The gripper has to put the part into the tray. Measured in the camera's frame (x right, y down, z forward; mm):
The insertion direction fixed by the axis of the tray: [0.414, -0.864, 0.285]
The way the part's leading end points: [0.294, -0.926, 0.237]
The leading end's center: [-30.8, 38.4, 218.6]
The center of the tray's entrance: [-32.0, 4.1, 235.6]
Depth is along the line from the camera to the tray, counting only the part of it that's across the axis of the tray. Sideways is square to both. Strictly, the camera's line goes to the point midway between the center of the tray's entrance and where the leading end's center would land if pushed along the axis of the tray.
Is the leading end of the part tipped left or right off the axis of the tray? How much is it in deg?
left, 8°
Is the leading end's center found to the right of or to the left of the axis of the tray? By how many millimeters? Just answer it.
right, 15.2 mm
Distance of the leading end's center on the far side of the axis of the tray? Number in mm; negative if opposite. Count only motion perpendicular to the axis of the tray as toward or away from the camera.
-8.9
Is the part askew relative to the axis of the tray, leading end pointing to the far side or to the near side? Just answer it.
near side
